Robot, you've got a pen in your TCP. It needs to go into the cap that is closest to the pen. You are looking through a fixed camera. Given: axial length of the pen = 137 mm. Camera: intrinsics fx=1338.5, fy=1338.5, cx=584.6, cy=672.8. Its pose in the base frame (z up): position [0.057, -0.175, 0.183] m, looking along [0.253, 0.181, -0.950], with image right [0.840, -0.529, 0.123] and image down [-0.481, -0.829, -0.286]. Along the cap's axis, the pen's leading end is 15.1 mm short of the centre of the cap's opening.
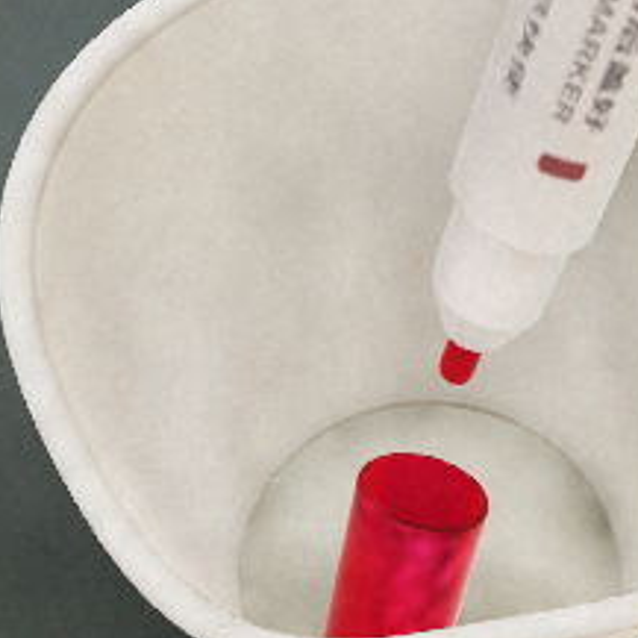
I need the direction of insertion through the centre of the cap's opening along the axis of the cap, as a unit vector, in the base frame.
[-0.43, -0.34, -0.84]
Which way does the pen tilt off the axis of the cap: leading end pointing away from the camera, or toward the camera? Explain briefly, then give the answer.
If it were straight, the pen would be seen about 61° from end-on
It's seen about 48° from end-on
Its tail end leans 61 - 48 = 13° toward the camera, so its leading end points away from the camera
Answer: Away
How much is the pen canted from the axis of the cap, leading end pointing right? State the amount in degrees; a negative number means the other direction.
-6
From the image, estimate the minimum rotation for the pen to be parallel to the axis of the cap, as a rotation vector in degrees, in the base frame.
[-13, 5, 4]
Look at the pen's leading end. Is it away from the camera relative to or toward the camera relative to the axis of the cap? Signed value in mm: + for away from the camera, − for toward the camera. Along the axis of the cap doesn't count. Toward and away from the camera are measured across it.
0.1
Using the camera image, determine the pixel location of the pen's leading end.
(452, 377)
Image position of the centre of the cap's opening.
(424, 490)
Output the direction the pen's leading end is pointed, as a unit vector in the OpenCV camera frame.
[-0.36, 0.53, 0.77]
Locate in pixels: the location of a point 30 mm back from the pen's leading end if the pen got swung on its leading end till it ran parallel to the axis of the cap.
(522, 105)
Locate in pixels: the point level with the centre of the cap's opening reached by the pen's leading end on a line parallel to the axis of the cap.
(424, 489)
